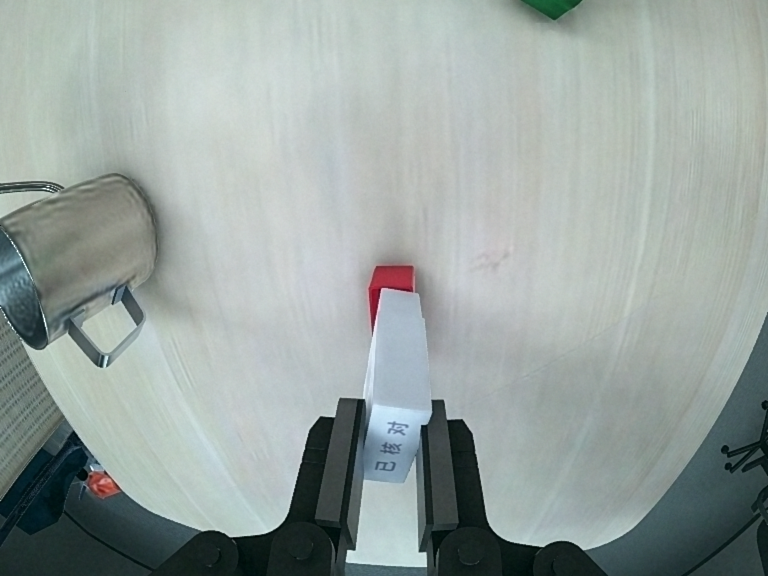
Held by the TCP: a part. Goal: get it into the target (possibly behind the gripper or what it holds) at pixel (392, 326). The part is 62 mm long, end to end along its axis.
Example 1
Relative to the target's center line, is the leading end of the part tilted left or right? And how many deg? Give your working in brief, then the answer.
Leading end at [392, 327]
50 mm back along its center line: [390, 418]
If it were straight, that would be at [379, 418]
The difference has a component of 11.1 px right
At about 3.43 px/mm, that's 11.1 / 3.43 = 3.2 mm
Its back end leans asin(3.2 / 50) = 4° that way, so its leading end points left
Answer: left, 4 degrees
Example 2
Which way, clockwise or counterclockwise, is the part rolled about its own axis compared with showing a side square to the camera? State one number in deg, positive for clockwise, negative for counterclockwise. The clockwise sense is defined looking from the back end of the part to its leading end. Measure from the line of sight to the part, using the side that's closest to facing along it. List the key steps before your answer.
Across its leading end, its midline runs from [374, 324] to [410, 330]
Square to the camera, that would run from [374, 327] to [411, 328]
So it's rolled about 9° clockwise
Answer: 9
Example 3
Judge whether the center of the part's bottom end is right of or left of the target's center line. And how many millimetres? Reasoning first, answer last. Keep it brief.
Leading end at [392, 327], target at [392, 326]
Gap along the axis ≈ 0.9 mm
Pushed straight in, it lands at [392, 326]
Its miss has a component of 0.5 px right
Scale that way ≈ 2.43 px/mm
Offset = 0.5 / 2.43 = 0.2 mm
Answer: right, 0.2 mm
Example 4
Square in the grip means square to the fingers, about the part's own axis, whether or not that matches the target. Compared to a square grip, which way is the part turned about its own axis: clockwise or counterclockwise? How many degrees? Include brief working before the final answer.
Across its leading end, its midline runs from [374, 324] to [410, 330]
Square in the fingers, that would run from [374, 327] to [411, 327]
So it's rolled about 10° clockwise
Answer: clockwise, 10 degrees
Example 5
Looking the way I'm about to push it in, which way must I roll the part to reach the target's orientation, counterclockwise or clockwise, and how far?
Counterclockwise, 12°.
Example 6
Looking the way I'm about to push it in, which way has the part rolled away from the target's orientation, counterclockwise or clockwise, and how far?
Clockwise, 12°.
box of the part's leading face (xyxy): [368, 287, 419, 362]
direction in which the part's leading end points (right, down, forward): [0.03, -0.43, 0.90]
